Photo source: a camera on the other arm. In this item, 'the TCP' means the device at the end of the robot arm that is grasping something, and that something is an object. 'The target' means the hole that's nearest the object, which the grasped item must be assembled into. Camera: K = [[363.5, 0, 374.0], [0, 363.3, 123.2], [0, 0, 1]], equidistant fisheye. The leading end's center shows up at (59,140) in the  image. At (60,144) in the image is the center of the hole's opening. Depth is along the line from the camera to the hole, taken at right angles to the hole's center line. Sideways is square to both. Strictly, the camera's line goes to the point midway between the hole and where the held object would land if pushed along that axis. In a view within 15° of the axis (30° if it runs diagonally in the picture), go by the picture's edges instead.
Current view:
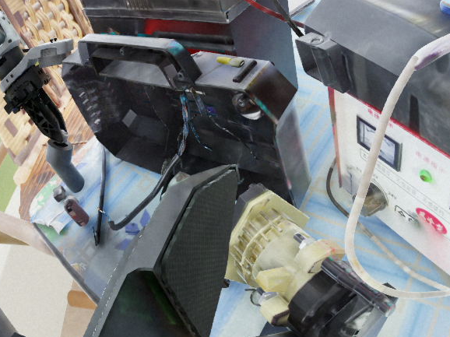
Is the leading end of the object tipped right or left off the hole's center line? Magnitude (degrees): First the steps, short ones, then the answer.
Leading end at (59,140)
10 mm back along its center line: (60,133)
If it were straight, that would be at (60,133)
The difference has a component of 0.5 px right
At about 0.67 px/mm, that's 0.5 / 0.67 = 0.7 mm
Its back end leans asin(0.7 / 10) = 4° that way, so its leading end points left
=> Left, 4 deg
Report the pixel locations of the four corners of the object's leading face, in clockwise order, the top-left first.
(51,137), (60,136), (67,142), (58,143)
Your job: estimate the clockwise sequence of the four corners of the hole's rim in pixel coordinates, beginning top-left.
(51,142), (60,140), (69,145), (60,148)
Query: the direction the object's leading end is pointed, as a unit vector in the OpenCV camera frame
[-0.43, 0.90, 0.04]
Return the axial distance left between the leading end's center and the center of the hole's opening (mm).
4.7 mm
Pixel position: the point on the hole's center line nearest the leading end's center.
(60,140)
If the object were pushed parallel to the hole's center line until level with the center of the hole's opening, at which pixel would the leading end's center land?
(58,143)
